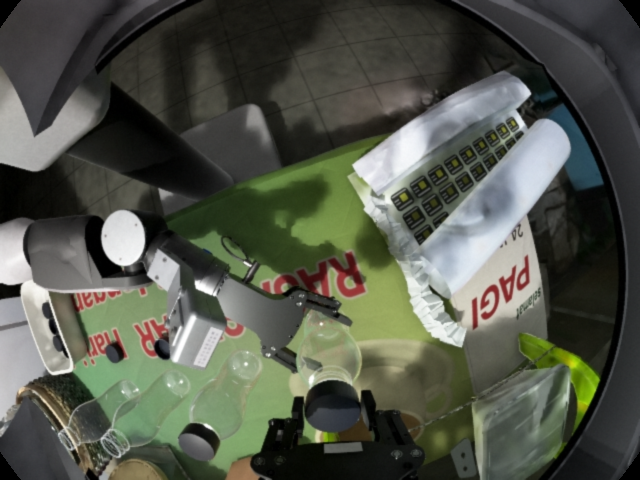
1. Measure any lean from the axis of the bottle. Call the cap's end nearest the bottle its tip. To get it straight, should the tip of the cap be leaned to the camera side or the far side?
Lean it 5° to the far side.
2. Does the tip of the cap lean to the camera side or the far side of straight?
It leans to the camera side, by 5°.
